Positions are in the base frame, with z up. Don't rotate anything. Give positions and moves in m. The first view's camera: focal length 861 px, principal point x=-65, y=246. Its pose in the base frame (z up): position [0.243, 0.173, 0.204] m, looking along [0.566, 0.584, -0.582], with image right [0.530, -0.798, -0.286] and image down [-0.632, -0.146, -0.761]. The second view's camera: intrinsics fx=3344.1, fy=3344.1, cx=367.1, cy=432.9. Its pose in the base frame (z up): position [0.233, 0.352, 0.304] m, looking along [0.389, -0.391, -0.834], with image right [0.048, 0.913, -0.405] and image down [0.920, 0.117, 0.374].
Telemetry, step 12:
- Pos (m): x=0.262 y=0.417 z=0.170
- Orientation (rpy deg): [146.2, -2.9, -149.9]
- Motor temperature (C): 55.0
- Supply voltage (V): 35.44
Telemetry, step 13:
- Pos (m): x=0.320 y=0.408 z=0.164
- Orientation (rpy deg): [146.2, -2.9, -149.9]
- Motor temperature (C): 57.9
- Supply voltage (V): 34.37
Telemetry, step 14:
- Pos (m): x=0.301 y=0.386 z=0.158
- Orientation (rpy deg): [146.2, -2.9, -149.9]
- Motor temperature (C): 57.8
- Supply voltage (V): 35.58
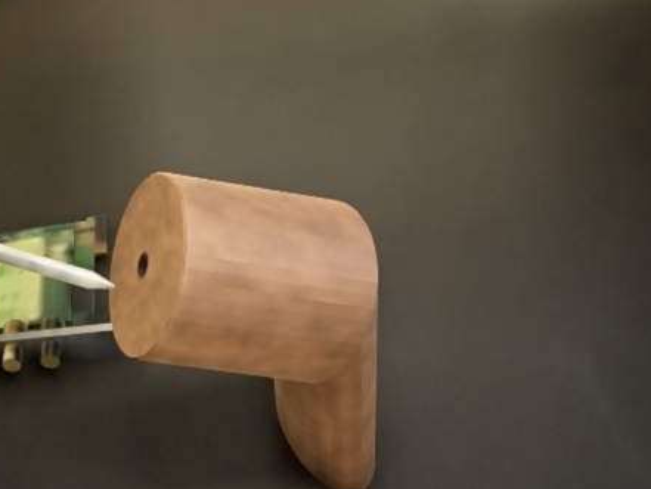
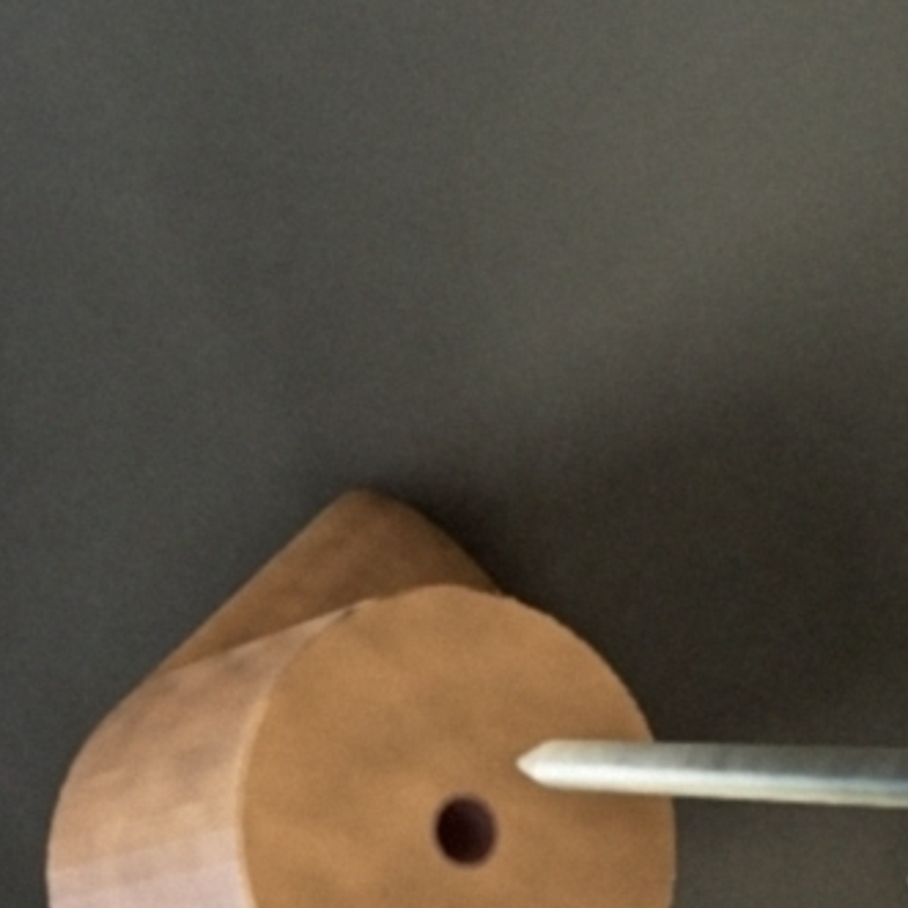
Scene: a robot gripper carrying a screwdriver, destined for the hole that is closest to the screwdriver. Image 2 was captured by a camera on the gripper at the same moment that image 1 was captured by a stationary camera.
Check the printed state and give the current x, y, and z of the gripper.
x=0.301 y=0.386 z=0.158
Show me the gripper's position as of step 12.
x=0.262 y=0.417 z=0.170
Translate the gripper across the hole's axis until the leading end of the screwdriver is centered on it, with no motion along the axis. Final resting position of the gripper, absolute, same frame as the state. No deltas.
x=0.305 y=0.385 z=0.163
